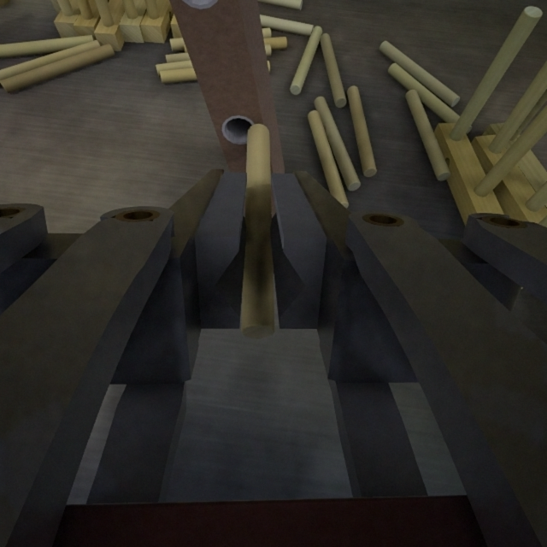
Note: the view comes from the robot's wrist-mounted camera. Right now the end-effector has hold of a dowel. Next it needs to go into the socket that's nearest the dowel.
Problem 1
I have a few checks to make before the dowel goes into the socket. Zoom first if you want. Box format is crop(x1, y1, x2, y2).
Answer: crop(200, 100, 320, 220)
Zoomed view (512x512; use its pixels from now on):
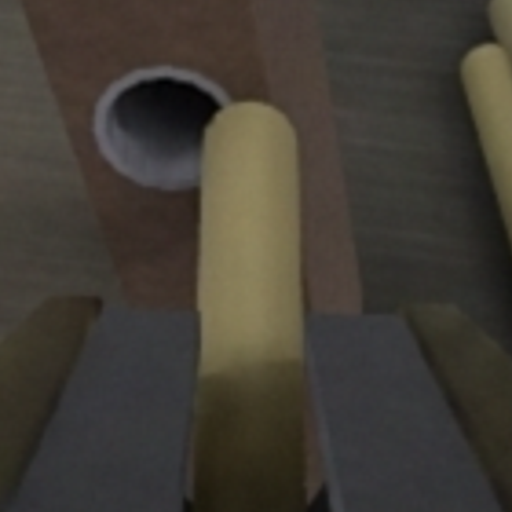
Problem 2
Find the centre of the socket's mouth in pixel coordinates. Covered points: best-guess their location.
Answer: (168,130)
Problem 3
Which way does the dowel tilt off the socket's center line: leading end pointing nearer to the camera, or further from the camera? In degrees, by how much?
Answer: further, 7°
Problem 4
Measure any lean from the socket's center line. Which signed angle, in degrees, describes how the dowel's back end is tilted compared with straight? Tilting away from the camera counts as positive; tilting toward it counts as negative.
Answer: -7°
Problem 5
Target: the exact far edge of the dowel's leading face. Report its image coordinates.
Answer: (248,182)
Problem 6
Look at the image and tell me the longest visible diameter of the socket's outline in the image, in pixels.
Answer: 128 px
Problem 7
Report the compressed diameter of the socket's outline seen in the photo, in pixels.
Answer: 103 px
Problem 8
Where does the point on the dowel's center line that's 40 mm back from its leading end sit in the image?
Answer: (249,422)
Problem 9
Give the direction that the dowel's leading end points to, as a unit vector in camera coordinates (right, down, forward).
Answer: [-0.02, -0.82, 0.57]
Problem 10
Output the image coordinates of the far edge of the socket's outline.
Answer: (168,181)
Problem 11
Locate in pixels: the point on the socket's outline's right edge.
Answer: (232,135)
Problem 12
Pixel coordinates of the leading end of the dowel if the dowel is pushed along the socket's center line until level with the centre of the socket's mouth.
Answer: (250,128)
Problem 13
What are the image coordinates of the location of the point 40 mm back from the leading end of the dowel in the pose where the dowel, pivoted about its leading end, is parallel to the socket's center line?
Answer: (245,460)
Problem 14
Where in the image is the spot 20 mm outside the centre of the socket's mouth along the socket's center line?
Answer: (160,277)
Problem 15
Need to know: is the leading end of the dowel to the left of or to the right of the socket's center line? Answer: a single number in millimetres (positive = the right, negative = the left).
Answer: +8.3
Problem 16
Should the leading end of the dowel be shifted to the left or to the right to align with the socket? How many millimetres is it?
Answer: left, 8.3 mm
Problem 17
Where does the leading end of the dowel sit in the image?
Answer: (250,142)
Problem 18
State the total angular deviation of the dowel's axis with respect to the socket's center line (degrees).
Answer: 7°
